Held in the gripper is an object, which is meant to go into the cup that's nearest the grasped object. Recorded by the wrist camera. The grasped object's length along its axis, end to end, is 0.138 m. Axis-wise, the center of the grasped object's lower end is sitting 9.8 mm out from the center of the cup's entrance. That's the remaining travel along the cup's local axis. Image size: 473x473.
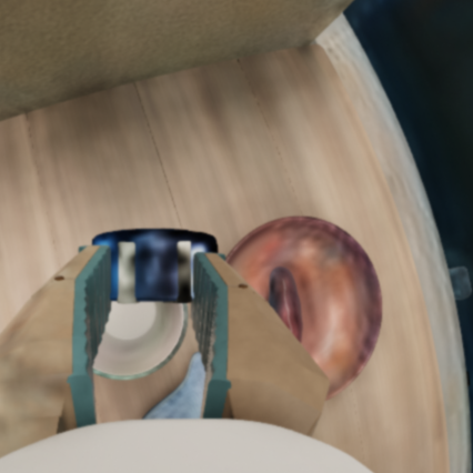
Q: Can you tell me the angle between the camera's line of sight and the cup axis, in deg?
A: 3
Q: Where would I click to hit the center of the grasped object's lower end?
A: (150, 281)
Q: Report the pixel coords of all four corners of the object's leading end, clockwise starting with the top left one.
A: (114, 261), (185, 260), (186, 302), (114, 302)
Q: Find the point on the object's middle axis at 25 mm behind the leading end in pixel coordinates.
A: (150, 280)
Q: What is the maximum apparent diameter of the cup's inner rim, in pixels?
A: 123
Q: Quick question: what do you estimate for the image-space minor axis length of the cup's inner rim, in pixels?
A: 120
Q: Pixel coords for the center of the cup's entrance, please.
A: (122, 316)
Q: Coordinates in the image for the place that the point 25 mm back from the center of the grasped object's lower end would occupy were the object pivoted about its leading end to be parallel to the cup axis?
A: (151, 280)
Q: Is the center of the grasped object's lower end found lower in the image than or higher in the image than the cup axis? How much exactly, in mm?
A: 27.2 mm higher
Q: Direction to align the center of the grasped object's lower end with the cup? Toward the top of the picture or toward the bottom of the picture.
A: down
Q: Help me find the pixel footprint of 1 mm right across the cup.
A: 1.3
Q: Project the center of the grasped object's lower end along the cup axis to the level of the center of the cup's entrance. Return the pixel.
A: (149, 282)
